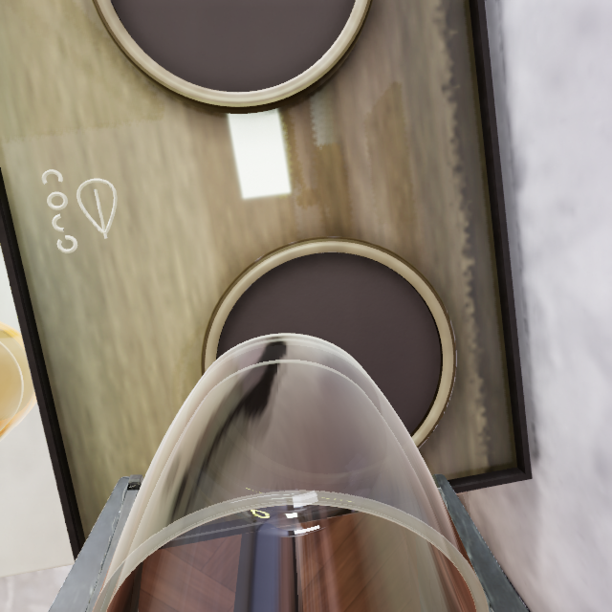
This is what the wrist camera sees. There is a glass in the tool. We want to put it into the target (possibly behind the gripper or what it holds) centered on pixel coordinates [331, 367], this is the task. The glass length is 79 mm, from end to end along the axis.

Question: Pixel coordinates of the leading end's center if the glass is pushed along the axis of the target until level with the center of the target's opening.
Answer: x=284, y=403

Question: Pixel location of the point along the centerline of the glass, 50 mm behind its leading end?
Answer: x=289, y=534

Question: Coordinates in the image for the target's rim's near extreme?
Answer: x=307, y=252

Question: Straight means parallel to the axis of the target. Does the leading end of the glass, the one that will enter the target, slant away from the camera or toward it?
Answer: toward

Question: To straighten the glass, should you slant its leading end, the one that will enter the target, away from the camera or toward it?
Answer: away

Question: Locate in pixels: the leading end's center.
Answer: x=285, y=418

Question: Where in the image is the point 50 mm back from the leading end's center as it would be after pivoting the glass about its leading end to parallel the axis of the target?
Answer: x=290, y=501

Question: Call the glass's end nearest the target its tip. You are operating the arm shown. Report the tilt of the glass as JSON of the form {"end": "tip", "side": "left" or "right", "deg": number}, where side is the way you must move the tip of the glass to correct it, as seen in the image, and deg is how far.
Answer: {"end": "tip", "side": "left", "deg": 2}

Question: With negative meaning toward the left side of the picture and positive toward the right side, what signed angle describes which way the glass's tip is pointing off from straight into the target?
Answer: +2°

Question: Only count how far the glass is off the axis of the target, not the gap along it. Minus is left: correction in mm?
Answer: 19.2 mm

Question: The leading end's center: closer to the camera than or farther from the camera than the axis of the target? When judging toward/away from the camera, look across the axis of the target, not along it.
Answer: farther
